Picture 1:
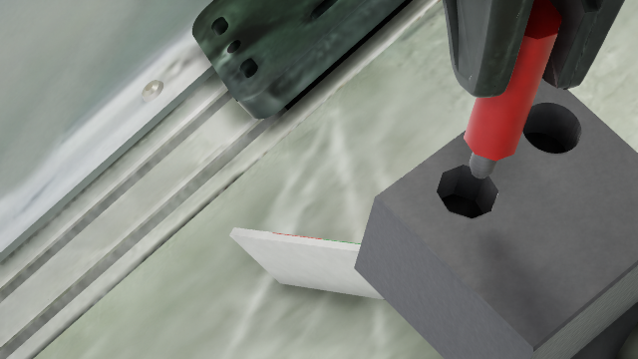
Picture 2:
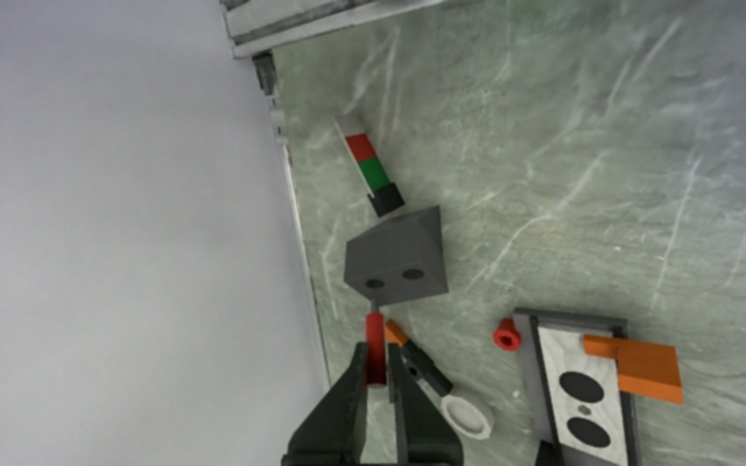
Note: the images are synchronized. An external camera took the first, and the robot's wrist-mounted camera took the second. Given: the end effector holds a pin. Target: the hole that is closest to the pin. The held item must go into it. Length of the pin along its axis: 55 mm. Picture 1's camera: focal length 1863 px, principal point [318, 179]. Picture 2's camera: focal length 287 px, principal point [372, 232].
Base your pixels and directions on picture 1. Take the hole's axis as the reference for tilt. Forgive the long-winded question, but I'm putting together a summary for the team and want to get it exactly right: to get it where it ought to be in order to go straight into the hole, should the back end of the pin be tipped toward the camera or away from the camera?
Toward

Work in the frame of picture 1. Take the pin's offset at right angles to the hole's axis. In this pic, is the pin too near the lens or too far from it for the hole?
Too near

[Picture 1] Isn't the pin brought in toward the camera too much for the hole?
Yes

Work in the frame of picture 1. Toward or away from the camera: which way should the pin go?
Away from the camera

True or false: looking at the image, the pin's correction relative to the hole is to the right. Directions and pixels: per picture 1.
False

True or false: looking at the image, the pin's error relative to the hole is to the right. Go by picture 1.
True

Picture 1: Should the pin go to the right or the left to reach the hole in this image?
The left
